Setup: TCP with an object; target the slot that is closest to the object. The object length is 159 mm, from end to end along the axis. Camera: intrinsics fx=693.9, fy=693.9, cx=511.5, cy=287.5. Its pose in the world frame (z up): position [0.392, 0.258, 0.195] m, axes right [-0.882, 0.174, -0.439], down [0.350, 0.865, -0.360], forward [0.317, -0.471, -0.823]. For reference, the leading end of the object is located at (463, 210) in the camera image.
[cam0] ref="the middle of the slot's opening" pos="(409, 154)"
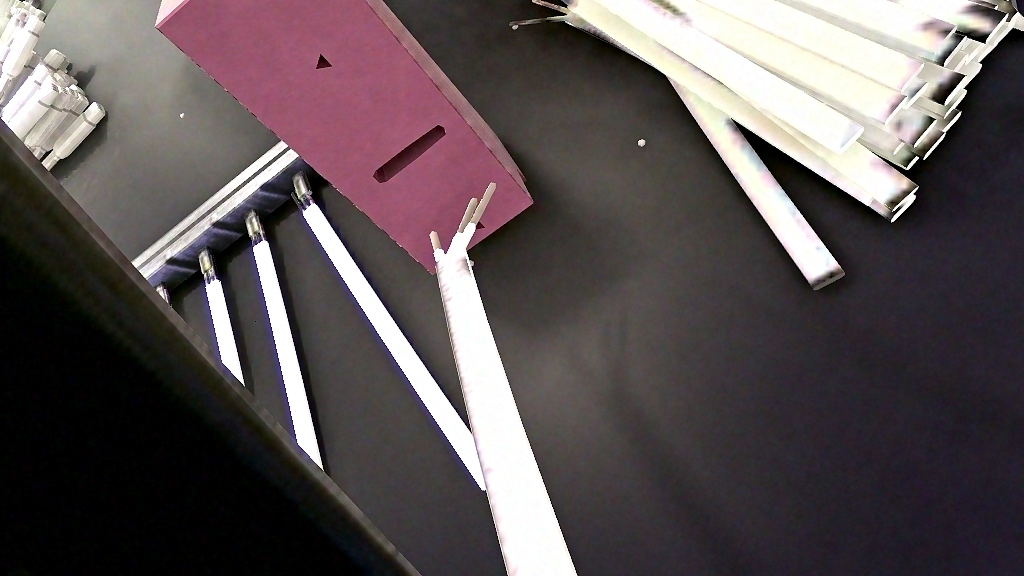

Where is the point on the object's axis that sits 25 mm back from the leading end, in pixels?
(478, 246)

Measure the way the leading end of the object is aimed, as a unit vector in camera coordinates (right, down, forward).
[-0.21, -0.45, 0.87]

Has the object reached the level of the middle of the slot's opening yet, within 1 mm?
No

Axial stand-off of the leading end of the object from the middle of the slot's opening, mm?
24.7 mm

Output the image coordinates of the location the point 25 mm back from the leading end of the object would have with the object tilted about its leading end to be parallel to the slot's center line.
(484, 266)

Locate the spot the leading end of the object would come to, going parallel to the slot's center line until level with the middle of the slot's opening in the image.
(445, 163)

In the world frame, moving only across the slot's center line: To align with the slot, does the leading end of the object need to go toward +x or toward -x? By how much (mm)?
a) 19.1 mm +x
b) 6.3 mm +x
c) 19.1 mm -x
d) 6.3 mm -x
b

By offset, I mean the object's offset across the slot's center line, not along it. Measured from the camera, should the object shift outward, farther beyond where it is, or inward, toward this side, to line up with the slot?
Inward

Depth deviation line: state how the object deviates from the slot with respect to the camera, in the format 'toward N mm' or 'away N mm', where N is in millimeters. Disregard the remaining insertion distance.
away 7.0 mm

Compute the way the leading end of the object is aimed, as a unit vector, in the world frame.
[0.30, -0.84, -0.46]

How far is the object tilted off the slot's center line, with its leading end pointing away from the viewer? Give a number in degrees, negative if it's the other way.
+14

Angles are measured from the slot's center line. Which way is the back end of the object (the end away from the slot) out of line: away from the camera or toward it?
Toward it

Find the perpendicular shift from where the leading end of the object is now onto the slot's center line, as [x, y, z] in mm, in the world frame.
[6.3, -0.8, 9.4]
